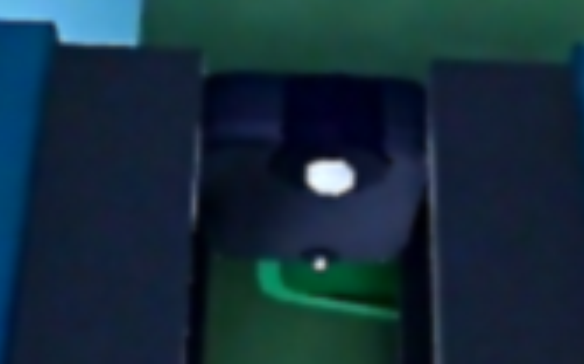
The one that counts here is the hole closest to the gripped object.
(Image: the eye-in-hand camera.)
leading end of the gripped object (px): (304, 239)
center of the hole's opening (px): (391, 266)
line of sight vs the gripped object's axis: 22°
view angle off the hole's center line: 26°
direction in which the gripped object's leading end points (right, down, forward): [-0.10, 0.42, 0.90]
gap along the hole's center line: 2.6 mm
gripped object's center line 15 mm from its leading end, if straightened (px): (325, 117)
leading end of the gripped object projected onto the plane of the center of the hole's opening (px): (300, 257)
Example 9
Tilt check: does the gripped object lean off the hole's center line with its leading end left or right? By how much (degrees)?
right, 1°
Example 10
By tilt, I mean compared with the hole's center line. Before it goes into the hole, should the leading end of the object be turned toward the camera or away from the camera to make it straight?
toward
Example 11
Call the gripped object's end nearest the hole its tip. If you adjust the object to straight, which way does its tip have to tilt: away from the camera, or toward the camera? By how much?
Toward the camera, 5 degrees
